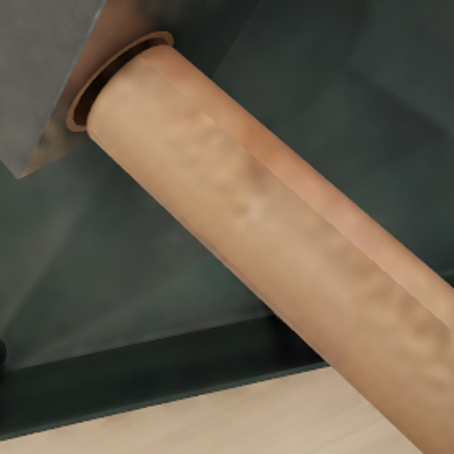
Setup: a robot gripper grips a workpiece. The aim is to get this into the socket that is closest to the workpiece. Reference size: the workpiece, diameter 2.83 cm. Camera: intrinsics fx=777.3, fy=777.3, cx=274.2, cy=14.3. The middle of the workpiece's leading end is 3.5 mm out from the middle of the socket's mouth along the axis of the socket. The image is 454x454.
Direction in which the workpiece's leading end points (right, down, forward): [-0.75, -0.59, 0.30]
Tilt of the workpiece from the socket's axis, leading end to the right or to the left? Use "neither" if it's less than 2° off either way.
Left
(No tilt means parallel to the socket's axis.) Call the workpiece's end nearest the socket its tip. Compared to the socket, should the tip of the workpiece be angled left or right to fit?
Right.
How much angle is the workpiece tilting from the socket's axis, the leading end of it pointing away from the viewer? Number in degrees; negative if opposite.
3
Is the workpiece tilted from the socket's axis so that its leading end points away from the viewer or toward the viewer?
Away
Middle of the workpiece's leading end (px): [130, 89]
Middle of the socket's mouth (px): [122, 82]
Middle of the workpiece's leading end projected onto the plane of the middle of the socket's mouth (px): [120, 79]
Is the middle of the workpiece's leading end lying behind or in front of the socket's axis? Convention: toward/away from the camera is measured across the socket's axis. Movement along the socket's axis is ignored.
In front
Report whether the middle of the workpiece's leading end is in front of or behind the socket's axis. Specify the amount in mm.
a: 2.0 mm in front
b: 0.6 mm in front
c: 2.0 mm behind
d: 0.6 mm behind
a
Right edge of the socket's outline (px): [166, 40]
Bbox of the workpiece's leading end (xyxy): [83, 42, 172, 136]
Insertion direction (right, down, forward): [-0.70, -0.66, 0.26]
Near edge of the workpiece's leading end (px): [113, 72]
